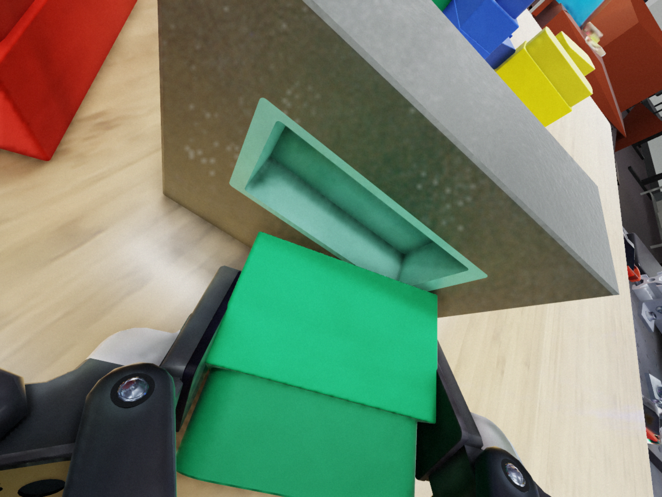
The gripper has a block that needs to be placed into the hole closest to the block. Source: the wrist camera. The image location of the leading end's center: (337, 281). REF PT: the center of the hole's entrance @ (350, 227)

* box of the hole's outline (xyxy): [243, 118, 470, 290]
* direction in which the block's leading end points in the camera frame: [0.20, -0.83, 0.53]
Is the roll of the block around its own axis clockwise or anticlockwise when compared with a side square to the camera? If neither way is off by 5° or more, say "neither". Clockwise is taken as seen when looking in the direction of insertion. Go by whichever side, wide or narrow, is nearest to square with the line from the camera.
clockwise
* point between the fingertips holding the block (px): (325, 315)
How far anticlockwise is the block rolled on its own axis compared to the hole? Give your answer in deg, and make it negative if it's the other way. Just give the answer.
12
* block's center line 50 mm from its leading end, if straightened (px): (275, 435)
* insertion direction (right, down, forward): [0.36, -0.78, 0.51]
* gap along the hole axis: 6 mm
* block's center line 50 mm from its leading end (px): (302, 444)
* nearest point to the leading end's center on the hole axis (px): (344, 243)
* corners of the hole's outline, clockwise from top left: (277, 118), (470, 269), (393, 290), (243, 189)
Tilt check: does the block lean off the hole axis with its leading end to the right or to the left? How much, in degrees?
left, 9°
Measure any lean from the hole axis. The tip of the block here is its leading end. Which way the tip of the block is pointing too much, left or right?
It points too much to the left.
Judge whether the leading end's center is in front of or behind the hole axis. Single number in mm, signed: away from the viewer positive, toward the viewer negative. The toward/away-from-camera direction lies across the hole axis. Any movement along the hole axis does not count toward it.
26
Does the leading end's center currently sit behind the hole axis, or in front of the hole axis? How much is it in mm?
behind, 26 mm
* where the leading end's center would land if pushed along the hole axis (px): (343, 268)
